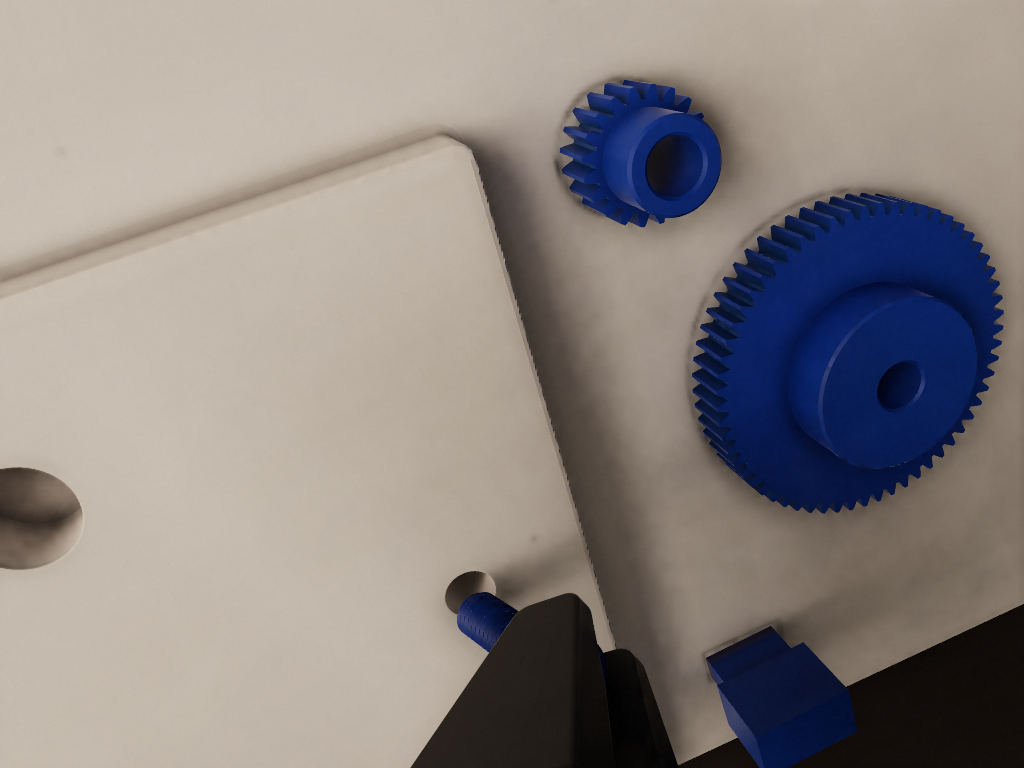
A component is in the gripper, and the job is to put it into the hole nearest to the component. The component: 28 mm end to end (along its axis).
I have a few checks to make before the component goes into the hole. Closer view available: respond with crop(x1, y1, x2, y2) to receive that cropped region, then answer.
crop(390, 530, 520, 660)
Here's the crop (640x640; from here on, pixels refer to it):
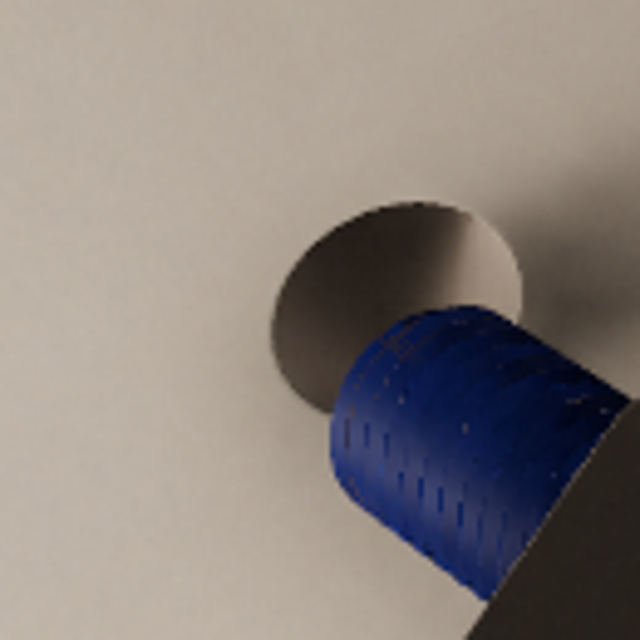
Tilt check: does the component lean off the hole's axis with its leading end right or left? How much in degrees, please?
Left, 18°
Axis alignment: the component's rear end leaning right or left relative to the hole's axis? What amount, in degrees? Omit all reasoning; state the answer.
Right, 18°
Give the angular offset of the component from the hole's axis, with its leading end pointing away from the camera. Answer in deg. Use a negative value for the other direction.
5
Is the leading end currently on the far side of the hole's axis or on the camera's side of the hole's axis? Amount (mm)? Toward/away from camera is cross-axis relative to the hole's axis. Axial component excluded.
Far side, 0.5 mm
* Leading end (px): [431, 411]
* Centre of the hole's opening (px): [398, 315]
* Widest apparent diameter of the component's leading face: 239 px
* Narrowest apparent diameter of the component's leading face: 187 px
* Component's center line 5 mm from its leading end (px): [504, 462]
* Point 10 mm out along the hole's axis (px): [470, 478]
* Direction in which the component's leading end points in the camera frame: [-0.53, -0.14, 0.84]
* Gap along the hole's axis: 5.1 mm
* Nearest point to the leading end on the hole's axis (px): [434, 396]
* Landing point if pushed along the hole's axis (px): [395, 330]
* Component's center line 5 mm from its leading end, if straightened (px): [468, 495]
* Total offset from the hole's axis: 0.6 mm
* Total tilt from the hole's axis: 19°
